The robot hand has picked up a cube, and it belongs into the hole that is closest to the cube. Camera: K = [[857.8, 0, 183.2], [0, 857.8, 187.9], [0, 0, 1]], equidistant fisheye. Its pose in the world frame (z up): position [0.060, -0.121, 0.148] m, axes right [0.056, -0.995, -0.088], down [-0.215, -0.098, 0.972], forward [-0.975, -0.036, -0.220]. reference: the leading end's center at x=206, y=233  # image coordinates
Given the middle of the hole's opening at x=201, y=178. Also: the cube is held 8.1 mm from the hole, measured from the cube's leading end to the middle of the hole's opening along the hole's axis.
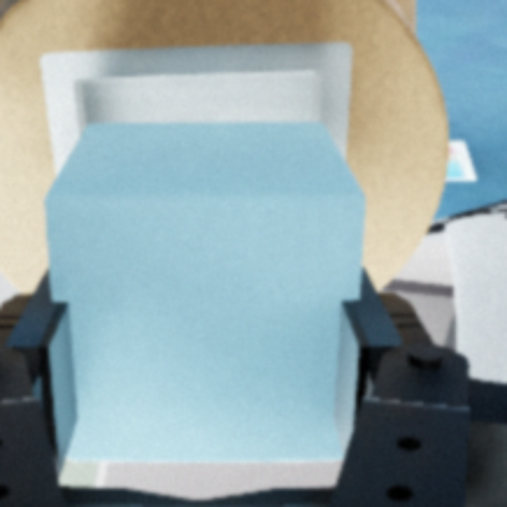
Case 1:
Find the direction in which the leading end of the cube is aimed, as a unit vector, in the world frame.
[-0.86, -0.03, -0.50]
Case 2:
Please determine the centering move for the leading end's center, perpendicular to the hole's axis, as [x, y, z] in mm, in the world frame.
[6.3, 2.0, -6.0]
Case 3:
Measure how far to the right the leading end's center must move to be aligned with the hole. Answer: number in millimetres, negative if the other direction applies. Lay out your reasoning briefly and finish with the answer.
Leading end at x=206, y=233, hole at x=201, y=178
Gap along the axis ≈ 8.1 mm
Pushed straight in, it lands at x=205, y=211
Its miss has a component of 3.8 px to the right
Scale that way ≈ 4.53 px/mm
Offset = 3.8 / 4.53 = 0.8 mm
So: -0.8
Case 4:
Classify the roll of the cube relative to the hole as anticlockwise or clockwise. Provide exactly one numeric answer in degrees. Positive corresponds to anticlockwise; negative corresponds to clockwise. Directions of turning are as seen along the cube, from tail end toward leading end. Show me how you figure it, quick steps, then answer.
Across its leading end, its midline runs from x=91, y=233 to x=321, y=233
Matched to the hole, that would run from x=91, y=236 to x=321, y=230
So it's rolled about 2° clockwise
So: -2
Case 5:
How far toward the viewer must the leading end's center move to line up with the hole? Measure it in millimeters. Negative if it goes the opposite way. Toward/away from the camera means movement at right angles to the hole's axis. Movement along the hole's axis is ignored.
8.9
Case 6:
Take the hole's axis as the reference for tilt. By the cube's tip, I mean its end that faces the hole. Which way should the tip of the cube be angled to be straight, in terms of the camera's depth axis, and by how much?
Toward the camera, 17°
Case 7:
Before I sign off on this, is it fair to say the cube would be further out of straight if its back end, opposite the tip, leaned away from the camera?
No
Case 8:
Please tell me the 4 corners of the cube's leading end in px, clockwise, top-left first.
x=86, y=121, x=325, y=120, x=316, y=335, x=97, y=336
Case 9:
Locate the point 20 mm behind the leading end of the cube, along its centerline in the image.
x=205, y=269
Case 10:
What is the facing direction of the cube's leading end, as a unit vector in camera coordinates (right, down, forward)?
[0.03, -0.30, 0.95]
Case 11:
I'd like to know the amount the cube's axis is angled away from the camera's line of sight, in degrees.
20
